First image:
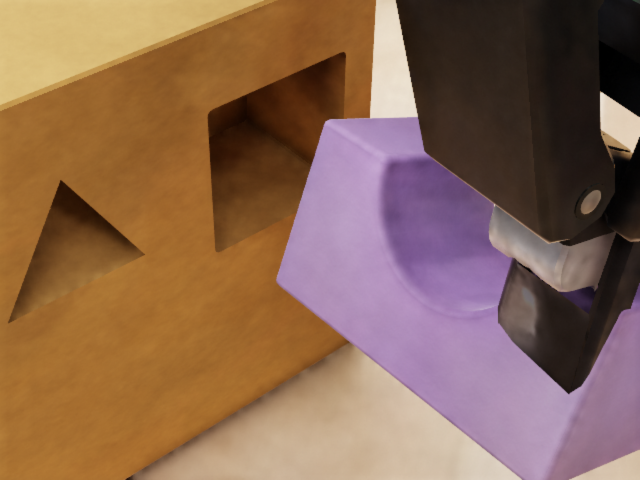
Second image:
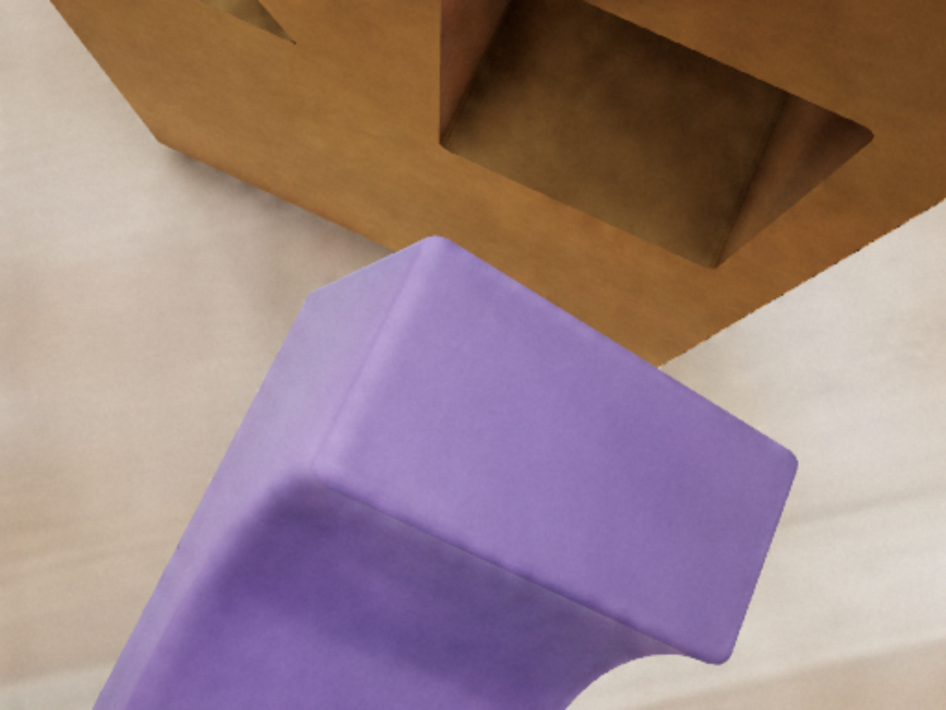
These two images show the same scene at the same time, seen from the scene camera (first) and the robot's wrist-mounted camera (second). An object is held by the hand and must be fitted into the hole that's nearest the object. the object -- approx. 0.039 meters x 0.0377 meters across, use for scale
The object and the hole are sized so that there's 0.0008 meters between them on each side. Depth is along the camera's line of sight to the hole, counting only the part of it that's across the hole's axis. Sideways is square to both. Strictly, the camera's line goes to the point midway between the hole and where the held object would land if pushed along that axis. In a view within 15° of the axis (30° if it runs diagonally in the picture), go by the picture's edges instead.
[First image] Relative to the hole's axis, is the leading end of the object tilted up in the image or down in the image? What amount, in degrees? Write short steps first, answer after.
Leading end at (358, 196)
50 mm back along its center line: (531, 314)
If it were straight, that would be at (529, 321)
The difference has a component of 6.8 px up in the image
At about 5.15 px/mm, that's 6.8 / 5.15 = 1.3 mm
Its rear end leans asin(1.3 / 50) = 1° that way, so its leading end points down in the image
Answer: 1° down
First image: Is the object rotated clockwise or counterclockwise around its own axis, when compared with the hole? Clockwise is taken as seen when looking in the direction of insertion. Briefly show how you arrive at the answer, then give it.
Across its leading end, its midline runs from (333, 273) to (385, 115)
Matched to the hole, that would run from (357, 264) to (359, 122)
So it's rolled about 22° clockwise
Answer: clockwise
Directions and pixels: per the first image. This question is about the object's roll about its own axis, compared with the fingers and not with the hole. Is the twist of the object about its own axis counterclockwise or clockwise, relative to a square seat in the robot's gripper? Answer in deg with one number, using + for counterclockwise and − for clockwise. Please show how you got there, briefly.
Across its leading end, its midline runs from (333, 273) to (385, 115)
Square in the fingers, that would run from (345, 269) to (372, 117)
So it's rolled about 11° clockwise
Answer: -11
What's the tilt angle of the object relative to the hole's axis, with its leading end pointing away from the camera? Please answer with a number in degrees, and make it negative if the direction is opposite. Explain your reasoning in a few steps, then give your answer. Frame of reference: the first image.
Leading end at (358, 196)
50 mm back along its center line: (531, 314)
If it were straight, that would be at (529, 321)
The difference has a component of 2.6 px closer to the camera
At about 2.15 px/mm, that's 2.6 / 2.15 = 1.2 mm
Its rear end leans asin(1.2 / 50) = 1° that way, so its leading end points farther from the camera
Answer: 1
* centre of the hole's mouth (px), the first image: (279, 153)
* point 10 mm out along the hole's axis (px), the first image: (307, 174)
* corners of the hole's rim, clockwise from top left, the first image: (207, 111), (346, 50), (341, 188), (215, 254)
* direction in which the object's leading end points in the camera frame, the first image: [-0.65, -0.48, 0.59]
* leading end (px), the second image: (524, 359)
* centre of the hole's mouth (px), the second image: (607, 141)
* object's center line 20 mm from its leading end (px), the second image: (438, 551)
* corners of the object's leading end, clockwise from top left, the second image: (310, 287), (436, 224), (810, 456), (572, 431)
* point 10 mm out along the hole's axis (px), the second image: (570, 222)
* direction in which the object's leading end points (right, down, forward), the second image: [0.41, -0.89, 0.21]
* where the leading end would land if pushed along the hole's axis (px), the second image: (625, 137)
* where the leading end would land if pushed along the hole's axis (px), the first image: (285, 142)
